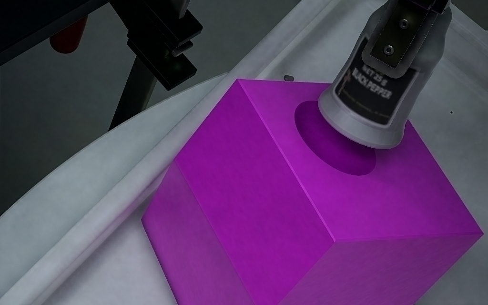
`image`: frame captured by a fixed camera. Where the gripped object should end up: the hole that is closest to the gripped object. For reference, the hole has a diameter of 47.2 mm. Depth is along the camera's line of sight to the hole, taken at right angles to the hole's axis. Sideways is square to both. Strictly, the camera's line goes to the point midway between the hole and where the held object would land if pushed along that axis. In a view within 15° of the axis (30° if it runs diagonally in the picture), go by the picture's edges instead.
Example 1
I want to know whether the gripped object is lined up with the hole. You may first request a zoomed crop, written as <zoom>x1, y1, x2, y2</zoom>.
<zoom>250, 40, 440, 230</zoom>
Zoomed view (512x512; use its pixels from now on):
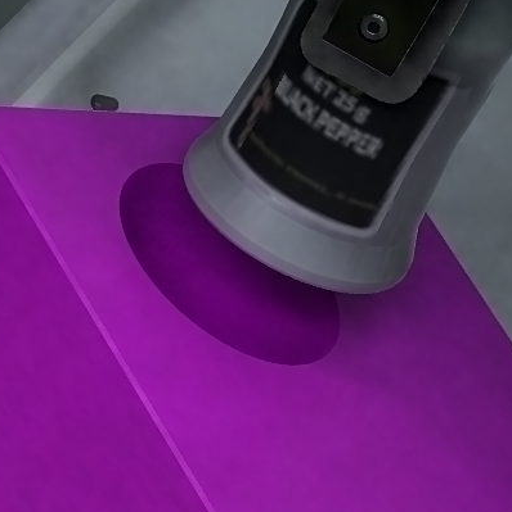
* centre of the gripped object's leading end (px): (293, 218)
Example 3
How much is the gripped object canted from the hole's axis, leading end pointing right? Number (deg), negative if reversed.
11
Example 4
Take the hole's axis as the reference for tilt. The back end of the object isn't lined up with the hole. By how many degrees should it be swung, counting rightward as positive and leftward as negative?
+11°
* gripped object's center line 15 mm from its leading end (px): (331, 151)
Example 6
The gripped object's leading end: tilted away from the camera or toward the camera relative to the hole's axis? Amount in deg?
3° toward
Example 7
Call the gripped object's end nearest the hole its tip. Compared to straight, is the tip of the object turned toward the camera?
Yes
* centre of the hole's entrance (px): (230, 262)
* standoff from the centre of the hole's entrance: 12.7 mm
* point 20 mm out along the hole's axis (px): (295, 188)
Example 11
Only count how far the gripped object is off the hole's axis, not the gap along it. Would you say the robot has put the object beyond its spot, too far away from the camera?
Yes
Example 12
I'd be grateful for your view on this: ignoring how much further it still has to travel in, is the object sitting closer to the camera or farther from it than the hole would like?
farther
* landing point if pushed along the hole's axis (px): (252, 264)
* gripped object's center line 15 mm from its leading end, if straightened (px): (342, 161)
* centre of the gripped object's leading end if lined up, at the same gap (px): (271, 215)
